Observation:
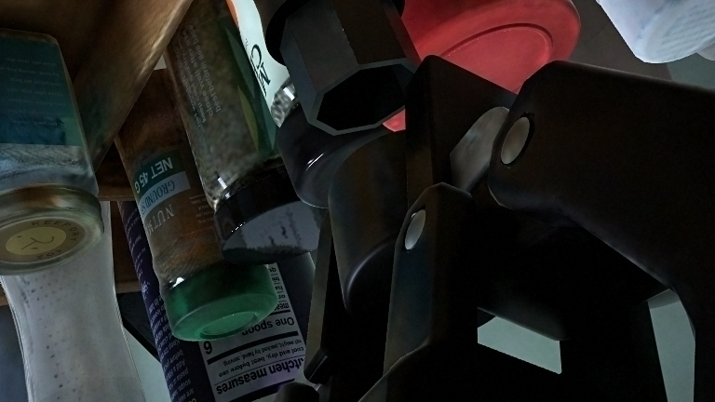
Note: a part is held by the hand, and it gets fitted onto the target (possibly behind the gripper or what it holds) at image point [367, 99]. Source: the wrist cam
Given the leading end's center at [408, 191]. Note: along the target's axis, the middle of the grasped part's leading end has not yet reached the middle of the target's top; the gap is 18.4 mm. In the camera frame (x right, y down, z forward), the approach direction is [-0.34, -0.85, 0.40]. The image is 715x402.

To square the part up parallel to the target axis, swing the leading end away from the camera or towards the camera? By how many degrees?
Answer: Towards, 22 degrees

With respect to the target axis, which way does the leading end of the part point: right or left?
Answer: Right
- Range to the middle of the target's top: 13.9 cm
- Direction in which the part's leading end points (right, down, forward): [-0.16, -0.69, 0.71]
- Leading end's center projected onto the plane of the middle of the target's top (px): [368, 99]
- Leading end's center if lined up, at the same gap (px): [407, 191]
